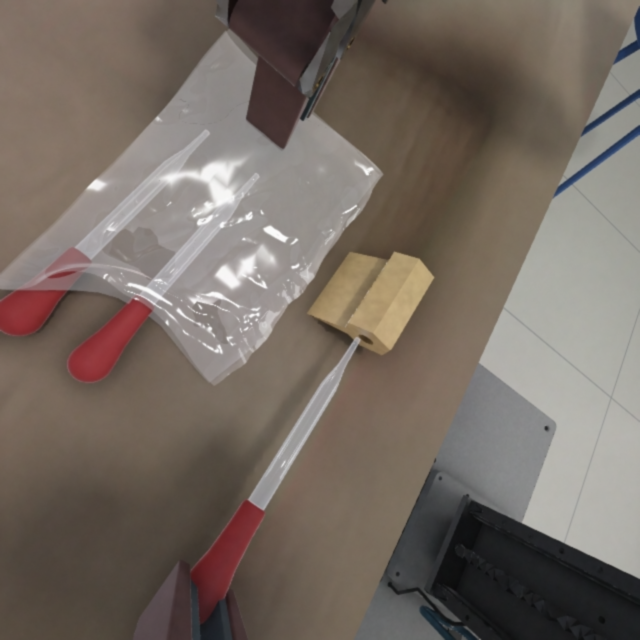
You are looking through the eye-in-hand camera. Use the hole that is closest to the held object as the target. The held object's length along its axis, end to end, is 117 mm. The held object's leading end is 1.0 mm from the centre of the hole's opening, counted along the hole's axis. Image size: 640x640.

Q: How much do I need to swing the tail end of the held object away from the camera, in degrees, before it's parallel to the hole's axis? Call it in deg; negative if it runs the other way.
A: 7

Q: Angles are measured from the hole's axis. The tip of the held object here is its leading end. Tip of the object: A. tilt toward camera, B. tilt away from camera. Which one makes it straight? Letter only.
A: A

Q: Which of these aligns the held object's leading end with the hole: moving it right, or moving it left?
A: Right

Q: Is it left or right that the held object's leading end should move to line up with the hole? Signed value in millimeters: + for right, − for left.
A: 3.1

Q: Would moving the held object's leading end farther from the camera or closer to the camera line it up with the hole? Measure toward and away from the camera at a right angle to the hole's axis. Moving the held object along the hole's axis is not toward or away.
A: Closer

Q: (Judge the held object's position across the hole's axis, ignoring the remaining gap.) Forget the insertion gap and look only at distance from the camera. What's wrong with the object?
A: Too far from the camera.

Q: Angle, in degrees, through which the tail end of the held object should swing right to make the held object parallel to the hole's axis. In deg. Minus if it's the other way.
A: -1
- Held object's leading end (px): (358, 339)
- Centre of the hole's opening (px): (365, 339)
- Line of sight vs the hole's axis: 72°
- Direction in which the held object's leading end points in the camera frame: [0.52, -0.75, 0.40]
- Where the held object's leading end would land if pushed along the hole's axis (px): (359, 337)
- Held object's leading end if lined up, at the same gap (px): (364, 341)
